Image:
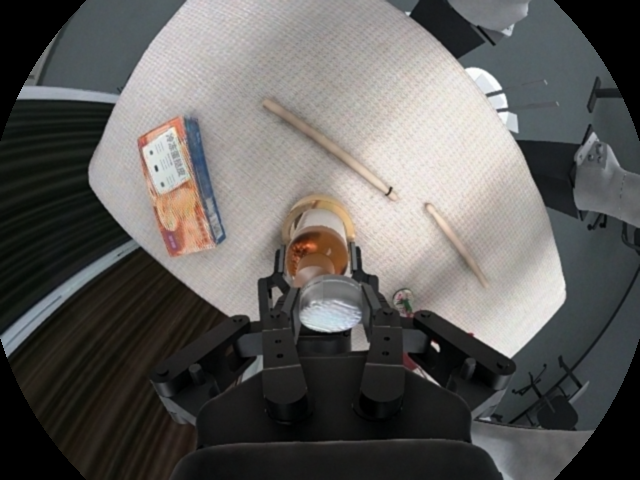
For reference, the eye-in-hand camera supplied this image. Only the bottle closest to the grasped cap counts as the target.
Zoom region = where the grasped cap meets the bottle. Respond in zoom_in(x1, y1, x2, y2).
zoom_in(260, 190, 410, 340)
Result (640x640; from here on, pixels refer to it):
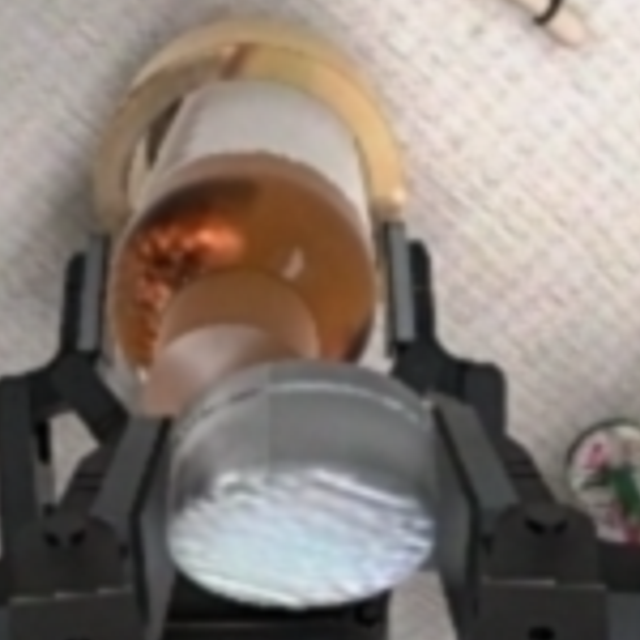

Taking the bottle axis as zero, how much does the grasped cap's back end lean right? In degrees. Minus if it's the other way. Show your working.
Leading end at [303, 443]
10 mm back along its center line: [304, 496]
If it were straight, that would be at [305, 481]
The difference has a component of 0.5 px right
At about 6.75 px/mm, that's 0.5 / 6.75 = 0.1 mm
Its back end leans asin(0.1 / 10) = 1° that way, so its leading end points left
Answer: 1

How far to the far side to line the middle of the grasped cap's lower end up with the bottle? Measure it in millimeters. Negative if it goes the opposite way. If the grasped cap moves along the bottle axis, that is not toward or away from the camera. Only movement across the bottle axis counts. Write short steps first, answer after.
Leading end at [303, 443], bottle at [230, 403]
Gap along the axis ≈ 34.0 mm
Pushed straight on, it lands at [297, 341]
Its miss has a component of 62.2 px to the near side
Scale that way ≈ 4.57 px/mm
Offset = 62.2 / 4.57 = 13.6 mm
Answer: 13.6

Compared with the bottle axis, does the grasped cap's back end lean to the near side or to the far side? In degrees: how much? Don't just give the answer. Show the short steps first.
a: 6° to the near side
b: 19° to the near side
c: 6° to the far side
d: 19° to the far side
If it were straight, the grasped cap would be seen about 34° from end-on
It's seen about 53° from end-on
Its back end leans 53 - 34 = 19° to the far side, so its leading end points to the near side
Answer: d
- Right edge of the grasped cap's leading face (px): [432, 442]
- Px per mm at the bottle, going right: 5.2
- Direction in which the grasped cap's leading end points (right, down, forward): [0.01, -0.64, 0.77]
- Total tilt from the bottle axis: 19°
